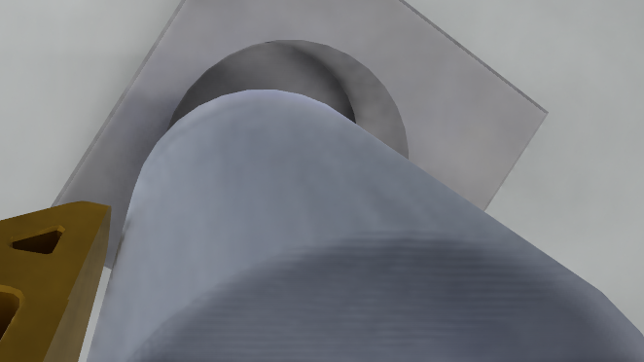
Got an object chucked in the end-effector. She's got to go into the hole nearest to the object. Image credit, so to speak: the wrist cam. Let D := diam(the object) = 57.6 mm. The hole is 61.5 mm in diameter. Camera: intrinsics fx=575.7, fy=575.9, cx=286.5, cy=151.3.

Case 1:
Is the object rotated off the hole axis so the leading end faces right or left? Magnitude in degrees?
5° right
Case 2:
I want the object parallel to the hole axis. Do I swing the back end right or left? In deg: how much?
5° right
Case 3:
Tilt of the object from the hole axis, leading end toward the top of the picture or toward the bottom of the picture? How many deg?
3° down
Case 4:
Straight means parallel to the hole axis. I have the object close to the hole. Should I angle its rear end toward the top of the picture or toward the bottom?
Bottom
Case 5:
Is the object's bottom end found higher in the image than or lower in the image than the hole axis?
lower
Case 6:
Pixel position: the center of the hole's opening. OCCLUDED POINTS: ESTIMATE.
[290, 169]
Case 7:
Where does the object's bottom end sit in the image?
[263, 217]
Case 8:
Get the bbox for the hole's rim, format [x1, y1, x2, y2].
[160, 39, 408, 288]
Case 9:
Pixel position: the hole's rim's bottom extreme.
[290, 289]
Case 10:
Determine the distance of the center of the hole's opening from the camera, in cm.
14.0 cm
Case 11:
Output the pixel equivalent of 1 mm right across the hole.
4.0
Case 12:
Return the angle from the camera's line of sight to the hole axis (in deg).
17
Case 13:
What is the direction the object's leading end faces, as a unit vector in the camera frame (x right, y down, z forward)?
[-0.13, -0.12, 0.99]
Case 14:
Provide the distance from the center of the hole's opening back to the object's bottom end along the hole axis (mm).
9
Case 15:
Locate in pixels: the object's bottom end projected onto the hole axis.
[299, 176]
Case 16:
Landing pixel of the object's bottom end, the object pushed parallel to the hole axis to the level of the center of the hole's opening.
[256, 207]
